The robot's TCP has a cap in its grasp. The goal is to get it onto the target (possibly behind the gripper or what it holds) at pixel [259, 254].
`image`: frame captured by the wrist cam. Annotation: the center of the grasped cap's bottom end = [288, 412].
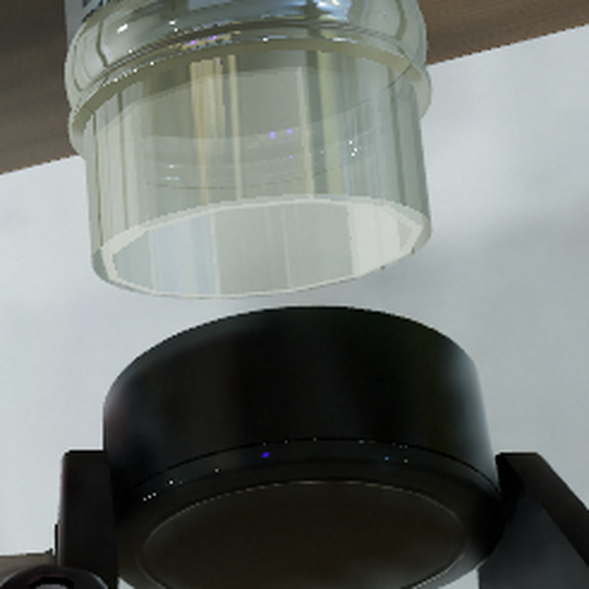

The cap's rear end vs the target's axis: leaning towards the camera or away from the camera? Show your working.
If it were straight, the cap would be seen about 81° from end-on
It's seen about 60° from end-on
Its rear end leans 81 - 60 = 21° towards the camera, so its leading end points away from the camera
=> Towards

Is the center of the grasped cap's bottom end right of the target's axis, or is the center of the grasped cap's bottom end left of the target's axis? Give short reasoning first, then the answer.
Leading end at [288, 412], target at [259, 254]
Gap along the axis ≈ 24.7 mm
Pushed straight on, it lands at [273, 249]
Its miss has a component of 15.0 px right
Scale that way ≈ 6.74 px/mm
Offset = 15.0 / 6.74 = 2.2 mm
=> Right

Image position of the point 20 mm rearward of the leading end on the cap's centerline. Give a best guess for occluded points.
[299, 537]

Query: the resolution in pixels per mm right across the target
6.7

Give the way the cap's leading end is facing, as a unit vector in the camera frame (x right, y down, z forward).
[0.00, -0.87, 0.49]
